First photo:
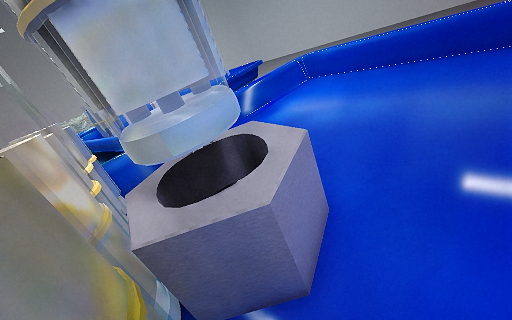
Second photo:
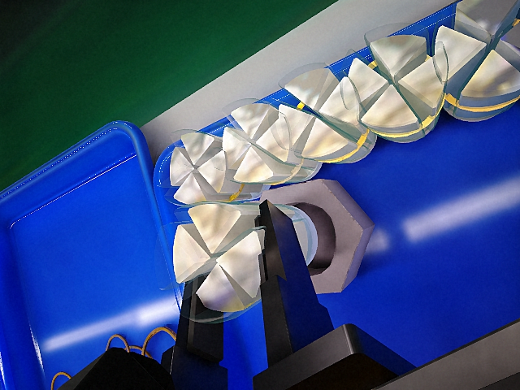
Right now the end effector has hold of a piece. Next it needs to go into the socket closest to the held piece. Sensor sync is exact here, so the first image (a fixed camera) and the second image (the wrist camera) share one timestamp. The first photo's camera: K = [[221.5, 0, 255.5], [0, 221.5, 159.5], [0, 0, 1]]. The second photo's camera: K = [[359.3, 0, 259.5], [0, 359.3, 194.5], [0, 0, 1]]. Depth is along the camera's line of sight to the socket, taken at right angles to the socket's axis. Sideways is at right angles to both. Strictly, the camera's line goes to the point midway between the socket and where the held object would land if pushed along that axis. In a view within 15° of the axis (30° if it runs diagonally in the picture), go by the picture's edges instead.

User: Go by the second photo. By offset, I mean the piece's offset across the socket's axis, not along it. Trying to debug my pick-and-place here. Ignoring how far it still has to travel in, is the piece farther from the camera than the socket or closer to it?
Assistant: Farther

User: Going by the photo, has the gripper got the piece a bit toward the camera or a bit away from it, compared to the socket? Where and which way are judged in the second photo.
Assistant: A bit away from the camera, 2.1 mm.

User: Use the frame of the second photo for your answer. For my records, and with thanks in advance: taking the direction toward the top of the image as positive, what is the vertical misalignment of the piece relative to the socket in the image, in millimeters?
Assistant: +2.4 mm

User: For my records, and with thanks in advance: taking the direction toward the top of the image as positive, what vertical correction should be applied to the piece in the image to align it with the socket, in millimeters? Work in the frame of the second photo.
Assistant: -2.4 mm
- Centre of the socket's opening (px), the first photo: (211, 163)
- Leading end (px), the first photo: (189, 134)
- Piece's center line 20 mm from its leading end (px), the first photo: (155, 72)
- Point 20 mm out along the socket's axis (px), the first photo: (183, 113)
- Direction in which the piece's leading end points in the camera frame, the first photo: [0.35, 0.82, 0.46]
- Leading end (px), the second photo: (285, 238)
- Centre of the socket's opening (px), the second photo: (299, 239)
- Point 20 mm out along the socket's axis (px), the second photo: (286, 243)
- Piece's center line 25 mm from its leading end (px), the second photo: (265, 244)
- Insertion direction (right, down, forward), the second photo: [0.44, 0.00, 0.90]
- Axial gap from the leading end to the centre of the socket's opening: 13.7 mm
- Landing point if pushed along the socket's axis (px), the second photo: (294, 236)
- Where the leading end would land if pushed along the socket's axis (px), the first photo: (208, 168)

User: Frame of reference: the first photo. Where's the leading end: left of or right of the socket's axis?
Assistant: Left

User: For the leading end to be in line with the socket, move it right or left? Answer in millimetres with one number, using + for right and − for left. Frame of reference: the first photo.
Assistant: 1.6
